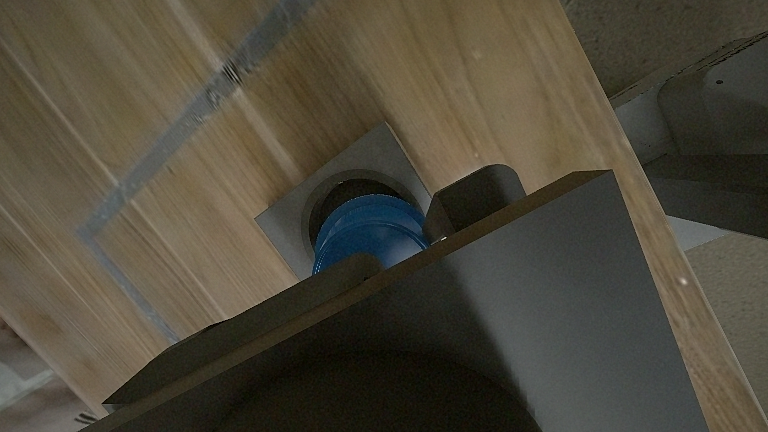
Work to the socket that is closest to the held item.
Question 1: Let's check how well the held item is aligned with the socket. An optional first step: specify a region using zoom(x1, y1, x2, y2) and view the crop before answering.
zoom(260, 120, 500, 360)
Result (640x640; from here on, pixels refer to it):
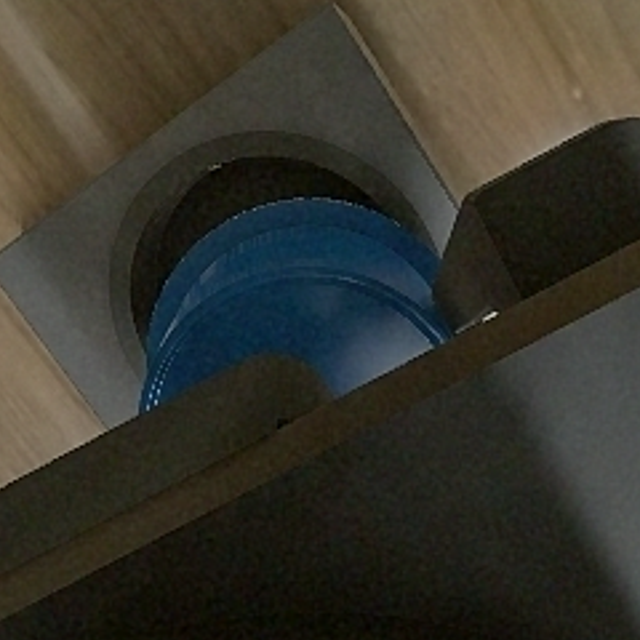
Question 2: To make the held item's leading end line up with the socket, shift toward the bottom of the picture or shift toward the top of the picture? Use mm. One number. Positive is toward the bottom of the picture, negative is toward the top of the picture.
-8.8
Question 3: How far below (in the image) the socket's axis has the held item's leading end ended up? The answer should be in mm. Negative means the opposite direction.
8.8
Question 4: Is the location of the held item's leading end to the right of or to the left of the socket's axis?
Right
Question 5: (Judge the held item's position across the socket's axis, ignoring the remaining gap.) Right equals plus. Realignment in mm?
-13.4 mm
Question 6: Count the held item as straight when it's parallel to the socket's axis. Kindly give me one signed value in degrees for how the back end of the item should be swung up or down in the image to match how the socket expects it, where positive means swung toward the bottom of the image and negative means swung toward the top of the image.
+6.2°
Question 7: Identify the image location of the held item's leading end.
(311, 358)
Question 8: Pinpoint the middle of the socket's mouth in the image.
(270, 308)
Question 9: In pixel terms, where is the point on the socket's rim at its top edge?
(267, 156)
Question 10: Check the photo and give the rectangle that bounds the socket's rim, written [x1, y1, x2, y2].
[130, 156, 423, 444]
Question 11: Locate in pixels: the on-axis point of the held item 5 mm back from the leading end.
(311, 364)
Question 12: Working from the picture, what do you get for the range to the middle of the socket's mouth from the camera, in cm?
16.8 cm
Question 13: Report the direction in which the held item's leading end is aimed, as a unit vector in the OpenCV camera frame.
[-0.02, -0.14, 0.99]
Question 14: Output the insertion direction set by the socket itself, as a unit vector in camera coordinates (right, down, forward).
[0.17, -0.24, 0.96]
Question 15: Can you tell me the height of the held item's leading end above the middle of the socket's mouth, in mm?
11.1 mm
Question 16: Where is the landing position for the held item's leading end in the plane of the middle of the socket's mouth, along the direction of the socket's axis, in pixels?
(319, 341)
